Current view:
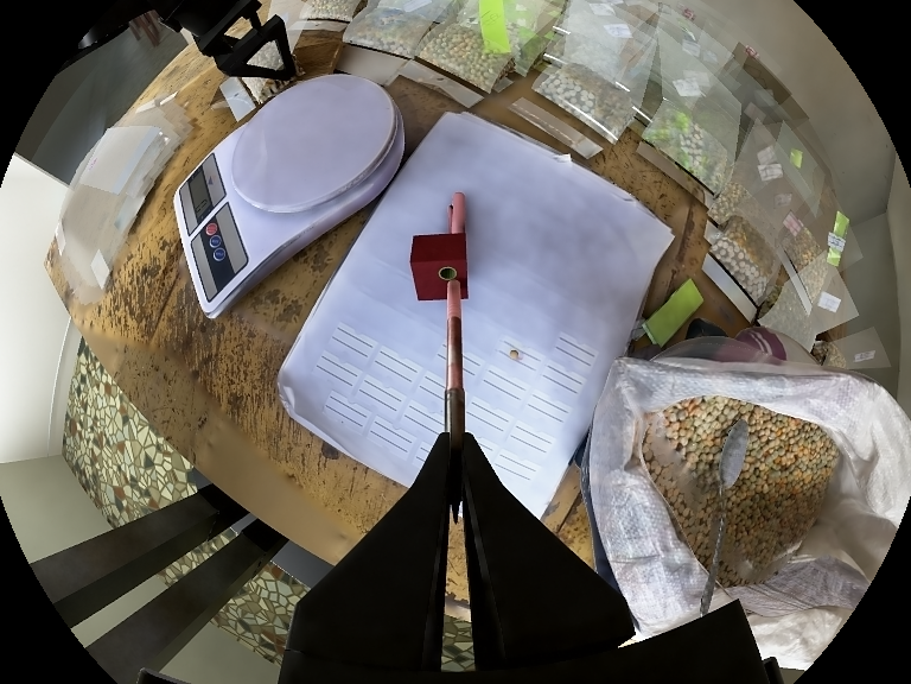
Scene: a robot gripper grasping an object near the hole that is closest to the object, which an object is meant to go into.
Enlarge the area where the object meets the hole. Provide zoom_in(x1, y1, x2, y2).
zoom_in(400, 220, 520, 340)
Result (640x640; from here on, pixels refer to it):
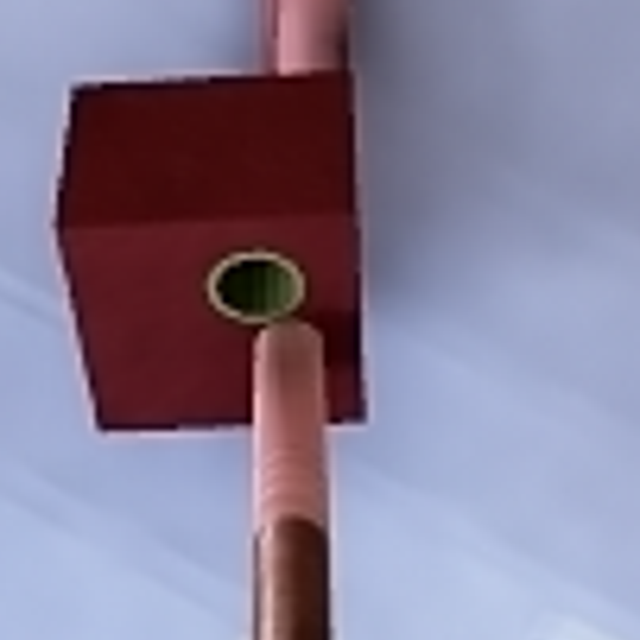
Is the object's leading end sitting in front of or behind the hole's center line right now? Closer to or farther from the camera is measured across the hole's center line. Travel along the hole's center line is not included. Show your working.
Leading end at (290, 340), hole at (255, 287)
Gap along the axis ≈ 1.4 mm
Pushed straight in, it lands at (290, 331)
Its miss has a component of 43.2 px away from the viewer
Scale that way ≈ 6.9 px/mm
Offset = 43.2 / 6.9 = 6.3 mm
Answer: behind
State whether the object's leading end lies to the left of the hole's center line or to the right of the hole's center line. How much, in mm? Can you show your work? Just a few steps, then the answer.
Leading end at (290, 340), hole at (255, 287)
Gap along the axis ≈ 1.4 mm
Pushed straight in, it lands at (290, 331)
Its miss has a component of 34.5 px to the right
Scale that way ≈ 9.86 px/mm
Offset = 34.5 / 9.86 = 3.5 mm
Answer: 3.5 mm right
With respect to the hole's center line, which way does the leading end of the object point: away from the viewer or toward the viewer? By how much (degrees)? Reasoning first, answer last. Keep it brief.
If it were straight, the object would be seen about 46° from end-on
It's seen about 35° from end-on
Its back end leans 46 - 35 = 11° toward the viewer, so its leading end points away from the viewer
Answer: 11° away
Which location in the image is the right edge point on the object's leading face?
(323, 340)
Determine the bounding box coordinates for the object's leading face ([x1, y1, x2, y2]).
[257, 313, 323, 366]
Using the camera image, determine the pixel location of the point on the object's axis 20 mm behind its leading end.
(290, 464)
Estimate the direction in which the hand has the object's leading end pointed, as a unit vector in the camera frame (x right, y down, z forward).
[-0.01, -0.71, 0.70]
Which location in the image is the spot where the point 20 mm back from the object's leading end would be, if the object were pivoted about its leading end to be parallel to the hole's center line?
(290, 492)
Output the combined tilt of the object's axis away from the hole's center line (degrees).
11
